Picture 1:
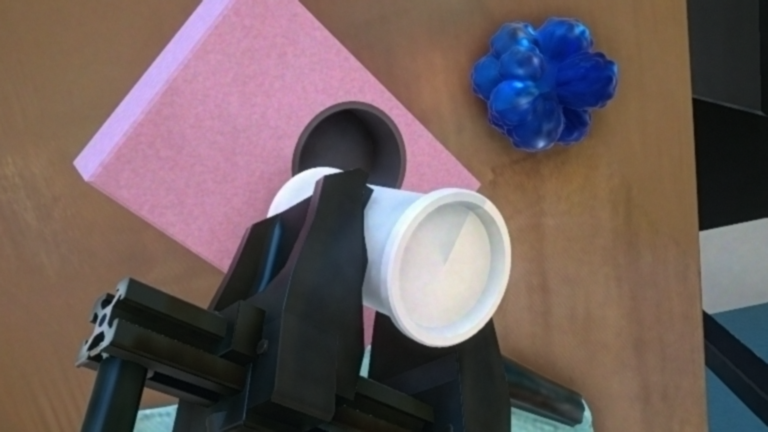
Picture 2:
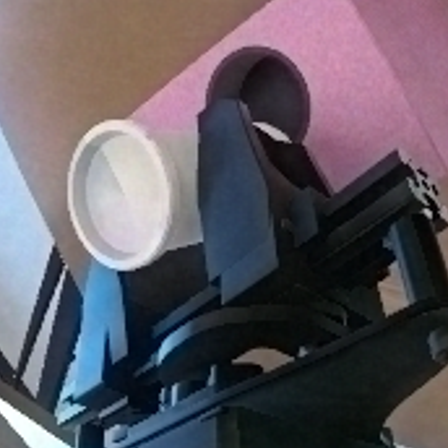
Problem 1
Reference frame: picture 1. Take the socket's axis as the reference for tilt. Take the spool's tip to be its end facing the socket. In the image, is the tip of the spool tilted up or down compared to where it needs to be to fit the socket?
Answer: down
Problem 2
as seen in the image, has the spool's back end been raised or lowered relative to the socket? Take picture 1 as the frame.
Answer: it's been raised.
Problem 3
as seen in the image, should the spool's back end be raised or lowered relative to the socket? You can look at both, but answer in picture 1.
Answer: it should be lowered.
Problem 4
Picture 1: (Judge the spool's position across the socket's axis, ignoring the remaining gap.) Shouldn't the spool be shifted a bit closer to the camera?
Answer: No
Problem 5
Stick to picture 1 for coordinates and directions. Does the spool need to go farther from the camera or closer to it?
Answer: Farther from the camera, by 8.0 mm.
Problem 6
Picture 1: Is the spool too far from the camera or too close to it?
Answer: Too close to the camera, by 8.0 mm.
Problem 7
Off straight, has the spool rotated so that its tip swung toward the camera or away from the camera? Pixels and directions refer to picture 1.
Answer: Toward the camera
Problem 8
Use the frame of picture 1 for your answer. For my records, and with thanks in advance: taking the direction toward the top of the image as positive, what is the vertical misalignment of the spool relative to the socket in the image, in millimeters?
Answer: -17.4 mm
